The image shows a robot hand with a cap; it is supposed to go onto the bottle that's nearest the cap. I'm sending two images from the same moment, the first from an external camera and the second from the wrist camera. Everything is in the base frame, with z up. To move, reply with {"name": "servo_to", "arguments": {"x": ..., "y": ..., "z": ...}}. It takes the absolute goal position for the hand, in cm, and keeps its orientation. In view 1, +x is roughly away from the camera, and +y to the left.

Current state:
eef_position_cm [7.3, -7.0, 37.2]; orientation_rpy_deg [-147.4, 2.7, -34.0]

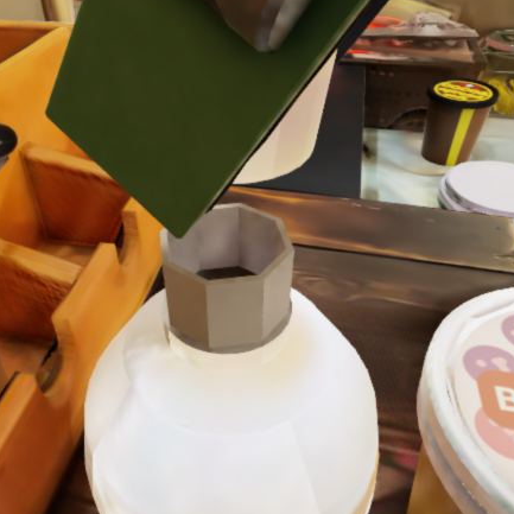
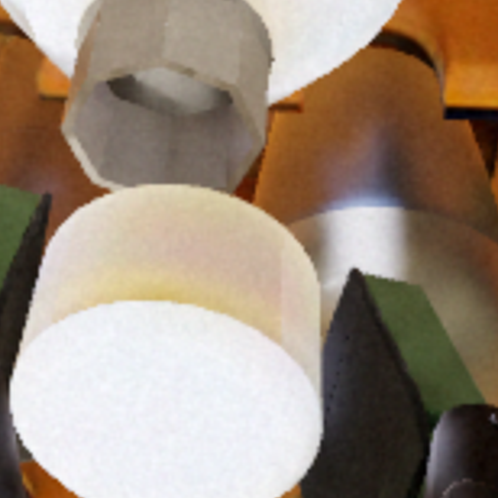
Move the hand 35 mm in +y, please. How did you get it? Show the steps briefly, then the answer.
Now at [7.3, -7.0, 37.2]
Move by [0.0, 3.5, 0.0]
x: 7.3 + 0.0 = 7.3
y: -7.0 + 3.5 = -3.5
z: 37.2 + 0.0 = 37.2
Answer: {"name": "servo_to", "arguments": {"x": 7.3, "y": -3.5, "z": 37.2}}
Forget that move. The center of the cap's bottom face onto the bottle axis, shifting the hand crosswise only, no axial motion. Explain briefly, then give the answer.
Now at [7.3, -7.0, 37.2]
Move by [0.4, -0.2, 0.0]
x: 7.3 + 0.4 = 7.7
y: -7.0 - 0.2 = -7.2
z: 37.2 + 0.0 = 37.2
Answer: {"name": "servo_to", "arguments": {"x": 7.7, "y": -7.2, "z": 37.2}}
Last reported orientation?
[-147.4, 2.7, -34.0]
